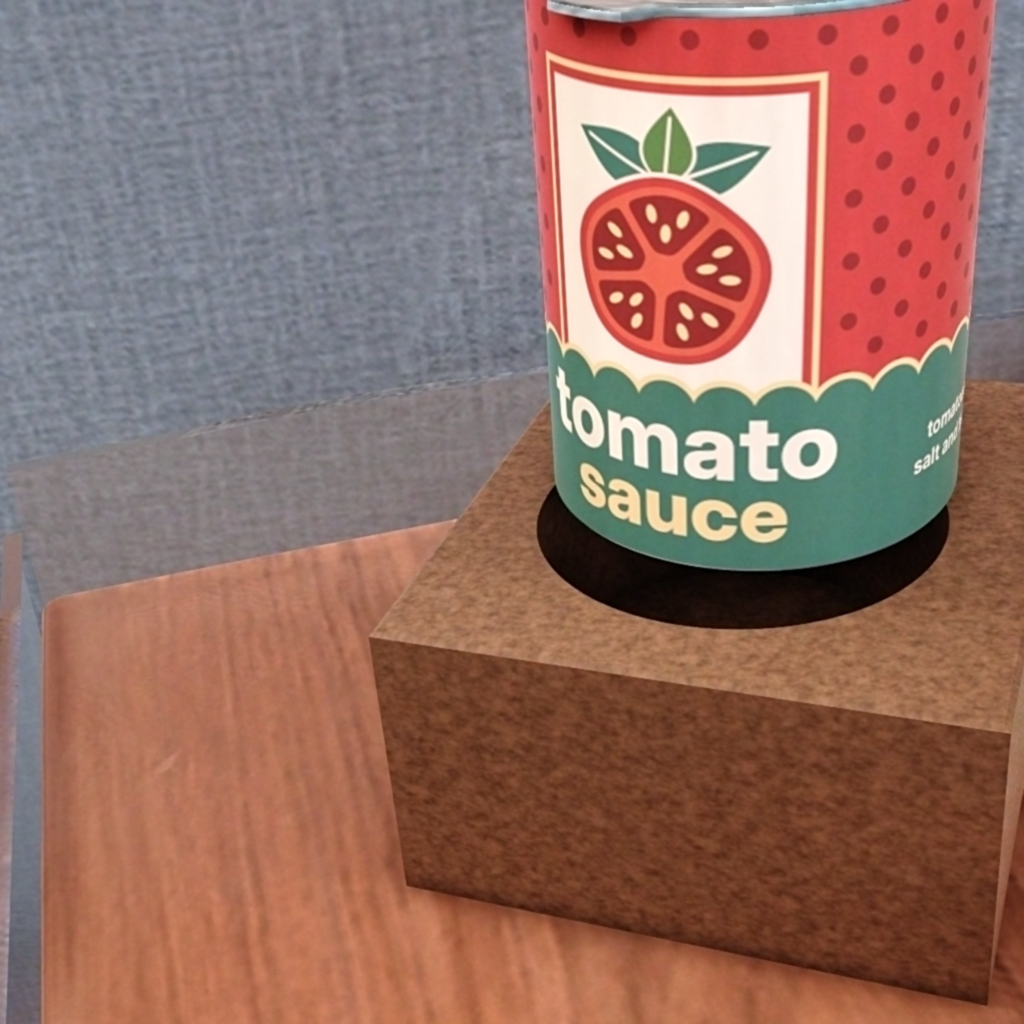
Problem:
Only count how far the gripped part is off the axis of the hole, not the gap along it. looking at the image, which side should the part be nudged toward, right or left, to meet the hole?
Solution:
left
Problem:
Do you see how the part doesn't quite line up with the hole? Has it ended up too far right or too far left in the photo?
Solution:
It's ended up too far right.
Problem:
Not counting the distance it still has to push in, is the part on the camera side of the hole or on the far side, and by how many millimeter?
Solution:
On the far side, 6.9 mm.
